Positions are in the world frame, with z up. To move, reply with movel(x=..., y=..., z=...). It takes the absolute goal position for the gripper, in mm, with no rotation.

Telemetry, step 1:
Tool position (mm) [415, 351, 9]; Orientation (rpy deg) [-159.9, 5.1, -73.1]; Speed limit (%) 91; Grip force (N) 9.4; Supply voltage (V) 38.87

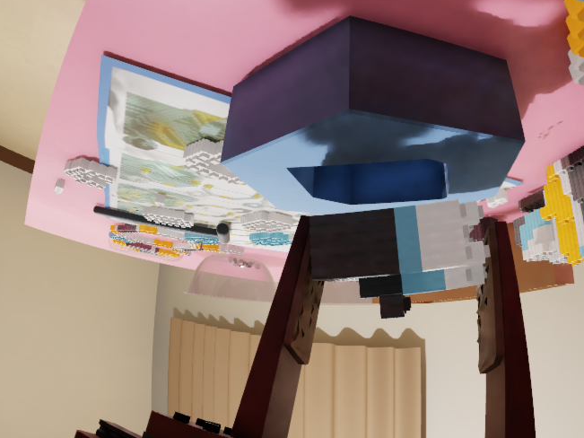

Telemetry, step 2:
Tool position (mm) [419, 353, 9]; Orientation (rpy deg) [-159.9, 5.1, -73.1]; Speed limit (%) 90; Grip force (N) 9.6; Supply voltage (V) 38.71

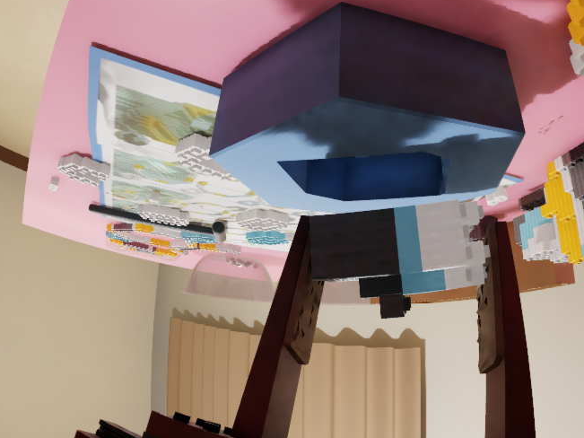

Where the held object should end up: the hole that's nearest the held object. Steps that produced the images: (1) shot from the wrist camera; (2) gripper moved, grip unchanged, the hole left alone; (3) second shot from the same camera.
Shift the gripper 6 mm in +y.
movel(x=419, y=359, z=9)

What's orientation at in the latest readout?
[-159.9, 5.1, -73.1]

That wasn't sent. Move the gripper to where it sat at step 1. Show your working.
Now at [419, 353, 9]
Move by [-4, -2, 0]
x: 419 - 4 = 415
y: 353 - 2 = 351
z: 9 + 0 = 9
Final answer: movel(x=415, y=351, z=9)
